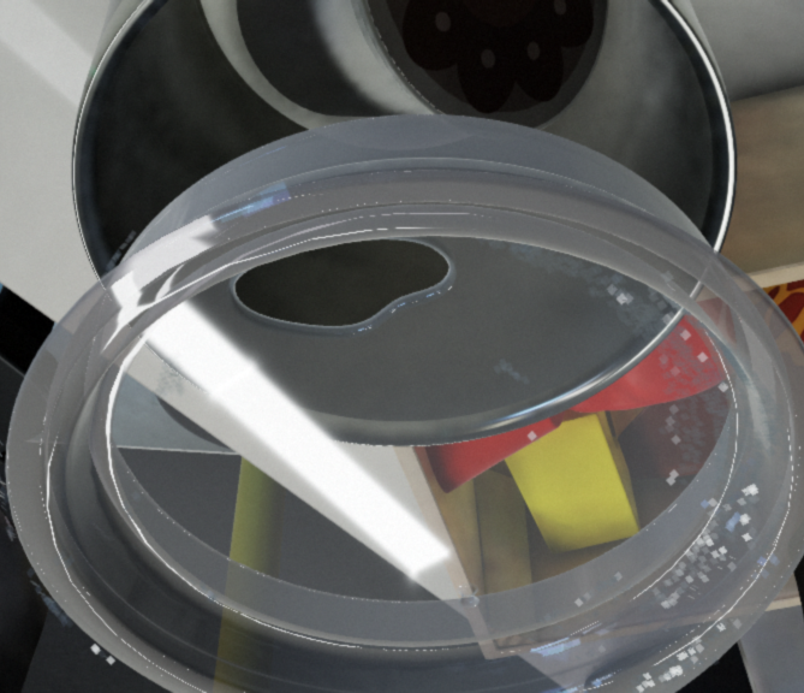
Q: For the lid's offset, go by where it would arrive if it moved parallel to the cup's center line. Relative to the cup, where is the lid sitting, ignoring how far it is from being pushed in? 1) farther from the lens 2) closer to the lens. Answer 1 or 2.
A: 1
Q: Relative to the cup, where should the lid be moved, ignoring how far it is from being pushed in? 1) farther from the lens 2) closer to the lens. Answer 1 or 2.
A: 2
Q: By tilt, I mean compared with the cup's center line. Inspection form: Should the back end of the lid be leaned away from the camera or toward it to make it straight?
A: The back end should be leaned 4° away from the camera.
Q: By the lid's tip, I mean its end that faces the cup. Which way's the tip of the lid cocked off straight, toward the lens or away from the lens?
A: Away
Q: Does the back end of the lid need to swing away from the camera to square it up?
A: Yes
